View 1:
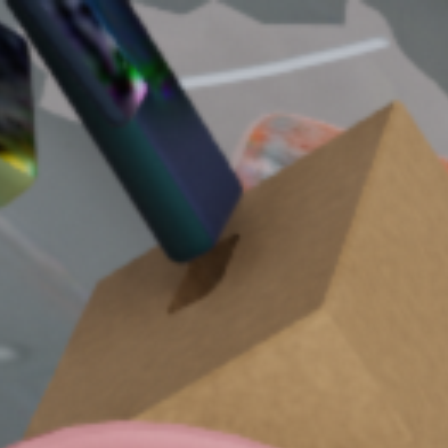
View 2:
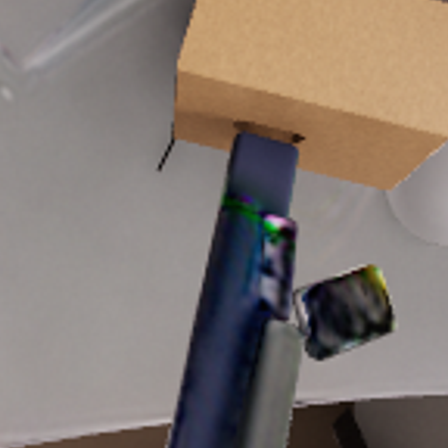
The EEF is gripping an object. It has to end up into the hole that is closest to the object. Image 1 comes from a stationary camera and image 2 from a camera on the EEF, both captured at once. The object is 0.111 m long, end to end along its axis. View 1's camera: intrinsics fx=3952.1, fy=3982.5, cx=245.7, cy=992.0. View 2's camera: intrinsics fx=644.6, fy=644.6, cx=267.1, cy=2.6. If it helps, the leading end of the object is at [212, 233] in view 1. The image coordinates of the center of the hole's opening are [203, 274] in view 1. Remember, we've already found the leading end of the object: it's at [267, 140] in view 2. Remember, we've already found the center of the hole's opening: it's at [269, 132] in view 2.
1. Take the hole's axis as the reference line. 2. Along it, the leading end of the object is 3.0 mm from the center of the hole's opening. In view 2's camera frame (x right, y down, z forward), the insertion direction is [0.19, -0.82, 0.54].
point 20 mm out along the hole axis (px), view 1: [89, 110]
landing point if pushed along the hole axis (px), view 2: [270, 127]
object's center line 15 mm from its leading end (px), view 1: [133, 106]
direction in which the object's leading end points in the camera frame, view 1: [0.52, 0.76, 0.39]
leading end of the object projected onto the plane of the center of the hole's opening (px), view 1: [229, 258]

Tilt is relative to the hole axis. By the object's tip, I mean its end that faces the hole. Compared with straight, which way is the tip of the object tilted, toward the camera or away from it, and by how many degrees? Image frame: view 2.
Away from the camera, 3.0°

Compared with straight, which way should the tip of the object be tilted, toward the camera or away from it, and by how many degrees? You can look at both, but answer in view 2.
Toward the camera, 3.0°

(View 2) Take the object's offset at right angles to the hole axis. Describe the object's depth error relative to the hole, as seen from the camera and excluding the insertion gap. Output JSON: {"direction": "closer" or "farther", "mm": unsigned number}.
{"direction": "closer", "mm": 3}

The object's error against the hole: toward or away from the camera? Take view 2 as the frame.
Toward
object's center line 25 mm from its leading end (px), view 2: [242, 260]

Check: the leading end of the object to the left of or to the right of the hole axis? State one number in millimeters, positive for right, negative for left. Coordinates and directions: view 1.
+3

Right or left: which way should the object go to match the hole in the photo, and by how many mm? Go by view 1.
Left, 3 mm

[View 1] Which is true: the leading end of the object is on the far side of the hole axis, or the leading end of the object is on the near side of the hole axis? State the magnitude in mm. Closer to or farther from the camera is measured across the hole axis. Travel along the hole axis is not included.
1 mm to the near side
